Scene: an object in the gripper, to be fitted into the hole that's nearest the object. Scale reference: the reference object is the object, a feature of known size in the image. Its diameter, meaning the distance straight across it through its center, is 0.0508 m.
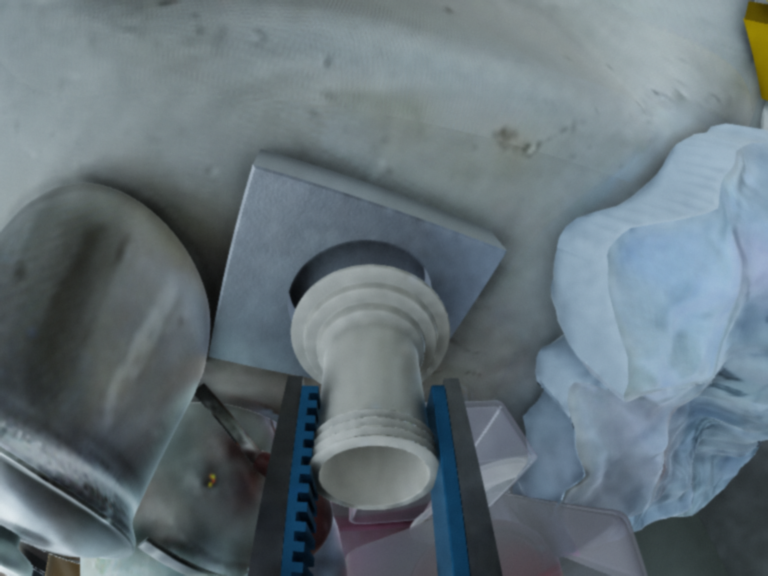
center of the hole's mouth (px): (361, 304)
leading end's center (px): (370, 336)
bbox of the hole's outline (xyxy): [287, 239, 431, 356]
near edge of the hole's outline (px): (348, 241)
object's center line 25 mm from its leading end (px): (371, 390)
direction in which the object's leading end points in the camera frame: [-0.04, -0.46, 0.88]
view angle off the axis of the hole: 38.4 degrees
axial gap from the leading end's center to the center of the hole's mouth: 23.5 mm
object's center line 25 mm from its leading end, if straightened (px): (383, 397)
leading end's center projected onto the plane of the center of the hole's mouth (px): (361, 293)

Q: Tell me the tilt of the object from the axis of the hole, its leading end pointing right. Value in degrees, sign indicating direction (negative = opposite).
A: 6.0

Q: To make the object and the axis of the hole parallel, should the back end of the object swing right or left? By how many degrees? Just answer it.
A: right, 6.0 degrees

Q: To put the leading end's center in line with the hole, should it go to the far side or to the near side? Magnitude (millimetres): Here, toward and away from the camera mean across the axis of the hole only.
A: far side, 5.0 mm

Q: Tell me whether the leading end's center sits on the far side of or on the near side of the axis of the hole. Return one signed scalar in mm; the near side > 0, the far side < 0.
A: 5.0

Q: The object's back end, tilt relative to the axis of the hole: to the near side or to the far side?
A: near side

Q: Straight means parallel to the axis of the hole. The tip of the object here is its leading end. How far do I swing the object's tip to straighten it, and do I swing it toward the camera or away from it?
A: 8.9°, toward the camera
